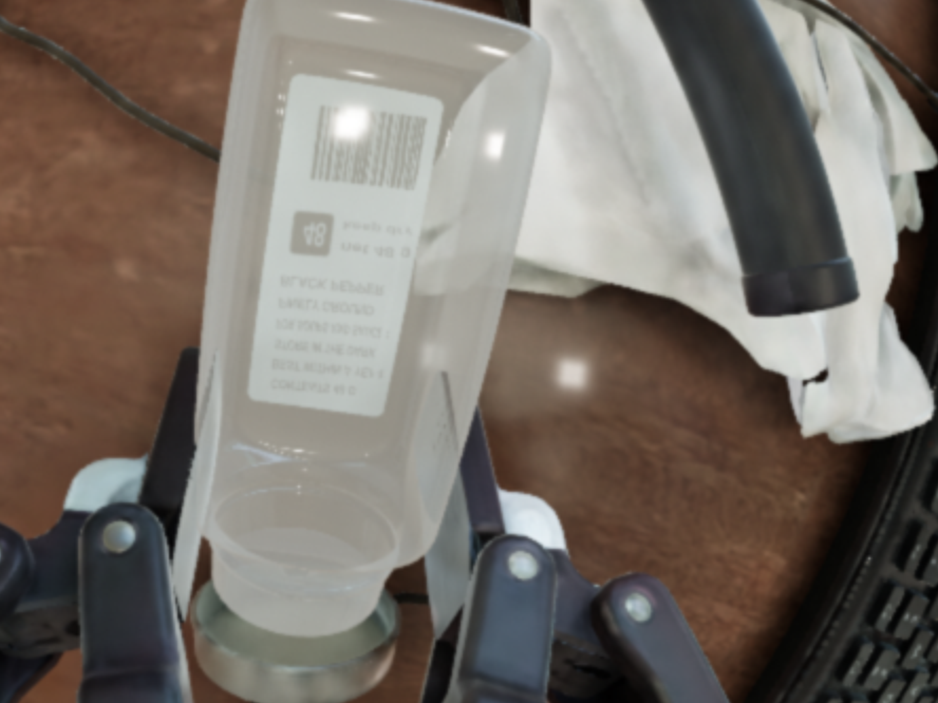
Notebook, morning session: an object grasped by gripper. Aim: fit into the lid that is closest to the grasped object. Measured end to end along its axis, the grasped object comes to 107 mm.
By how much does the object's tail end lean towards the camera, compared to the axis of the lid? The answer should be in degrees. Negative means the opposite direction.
11
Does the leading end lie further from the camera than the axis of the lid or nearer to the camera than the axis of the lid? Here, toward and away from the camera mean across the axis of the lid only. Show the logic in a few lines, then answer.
Leading end at (297, 577), lid at (296, 607)
Gap along the axis ≈ 6.0 mm
Pushed straight in, it lands at (295, 601)
Its miss has a component of 6.1 px further from the camera
Scale that way ≈ 2.31 px/mm
Offset = 6.1 / 2.31 = 2.6 mm
So: Further
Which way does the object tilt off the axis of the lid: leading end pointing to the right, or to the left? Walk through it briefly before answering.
Leading end at (297, 577)
50 mm back along its center line: (335, 351)
If it were straight, that would be at (310, 339)
The difference has a component of 24.4 px to the right
At about 5.52 px/mm, that's 24.4 / 5.52 = 4.4 mm
Its tail end leans asin(4.4 / 50) = 5° that way, so its leading end points to the left
So: Left
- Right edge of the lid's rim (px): (395, 611)
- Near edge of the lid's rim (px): (293, 665)
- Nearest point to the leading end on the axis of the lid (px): (298, 583)
